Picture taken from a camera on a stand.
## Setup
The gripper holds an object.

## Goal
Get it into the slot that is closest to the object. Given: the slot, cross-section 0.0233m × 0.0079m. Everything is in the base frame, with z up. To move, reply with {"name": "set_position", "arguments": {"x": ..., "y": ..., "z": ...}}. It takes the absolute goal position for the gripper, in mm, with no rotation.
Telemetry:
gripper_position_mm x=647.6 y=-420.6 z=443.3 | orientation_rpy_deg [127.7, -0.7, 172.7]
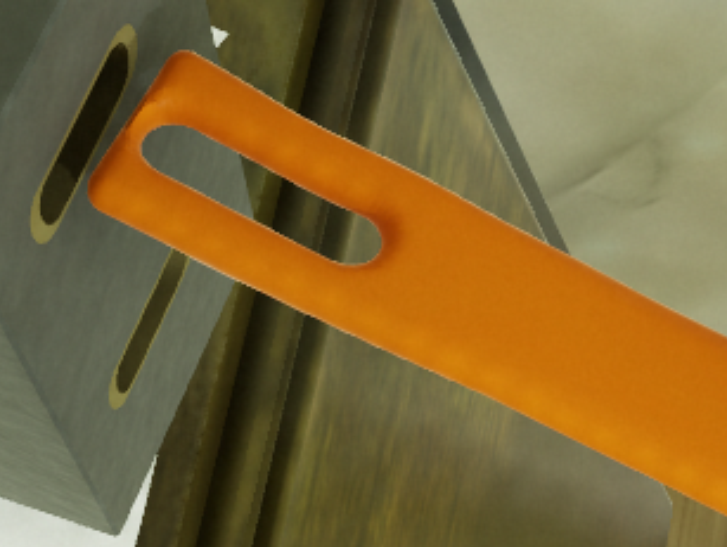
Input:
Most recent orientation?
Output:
[127.7, -0.7, 172.7]

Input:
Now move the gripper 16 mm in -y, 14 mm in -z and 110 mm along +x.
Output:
{"name": "set_position", "arguments": {"x": 757.6, "y": -436.6, "z": 429.3}}
